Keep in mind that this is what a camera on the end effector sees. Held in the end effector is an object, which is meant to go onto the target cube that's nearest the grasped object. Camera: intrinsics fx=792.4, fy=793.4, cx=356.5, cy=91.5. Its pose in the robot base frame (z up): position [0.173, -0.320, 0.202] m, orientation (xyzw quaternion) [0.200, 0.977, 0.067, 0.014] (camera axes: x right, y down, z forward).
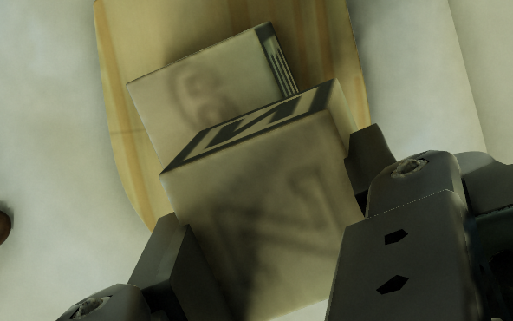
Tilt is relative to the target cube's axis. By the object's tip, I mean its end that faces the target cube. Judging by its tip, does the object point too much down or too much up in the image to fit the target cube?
up

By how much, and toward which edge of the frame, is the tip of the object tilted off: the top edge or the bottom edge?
2° toward the top edge

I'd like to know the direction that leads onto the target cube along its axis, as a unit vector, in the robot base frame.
[0.00, 0.00, -1.00]

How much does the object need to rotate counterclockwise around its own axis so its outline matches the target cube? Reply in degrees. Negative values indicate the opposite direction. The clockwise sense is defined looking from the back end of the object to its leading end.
1

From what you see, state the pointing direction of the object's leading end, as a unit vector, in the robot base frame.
[-0.02, -0.03, -1.00]

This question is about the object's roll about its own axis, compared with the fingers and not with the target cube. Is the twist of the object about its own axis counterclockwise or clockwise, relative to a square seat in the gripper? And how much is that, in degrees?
1 degree clockwise

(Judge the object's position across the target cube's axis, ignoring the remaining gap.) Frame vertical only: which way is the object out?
Toward the bottom

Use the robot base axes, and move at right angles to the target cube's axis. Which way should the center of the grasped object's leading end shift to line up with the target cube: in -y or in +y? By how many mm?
14.8 mm -y

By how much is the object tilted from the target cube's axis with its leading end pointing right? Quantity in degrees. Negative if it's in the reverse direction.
0

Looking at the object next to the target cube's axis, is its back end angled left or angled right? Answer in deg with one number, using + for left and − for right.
0

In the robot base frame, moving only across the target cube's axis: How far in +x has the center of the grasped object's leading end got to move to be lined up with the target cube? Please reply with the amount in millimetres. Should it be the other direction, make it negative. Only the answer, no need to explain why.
11.7

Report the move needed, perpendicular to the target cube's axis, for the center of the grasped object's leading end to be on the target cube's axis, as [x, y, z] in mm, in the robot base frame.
[11.7, -14.8, 0.0]

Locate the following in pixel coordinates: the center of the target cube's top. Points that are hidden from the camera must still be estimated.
[217, 121]

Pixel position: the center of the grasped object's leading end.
[296, 172]

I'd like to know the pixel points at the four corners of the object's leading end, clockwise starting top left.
[197, 131], [336, 76], [392, 212], [256, 264]

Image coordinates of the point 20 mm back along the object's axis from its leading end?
[286, 203]

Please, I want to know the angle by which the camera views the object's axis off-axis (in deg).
16

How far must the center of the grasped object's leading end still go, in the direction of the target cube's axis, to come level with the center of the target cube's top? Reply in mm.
Hard to tell from nearly end-on: roughly 0 to 9 mm. A side view would help.

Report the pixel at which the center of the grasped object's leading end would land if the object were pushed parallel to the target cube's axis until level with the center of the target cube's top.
[298, 164]
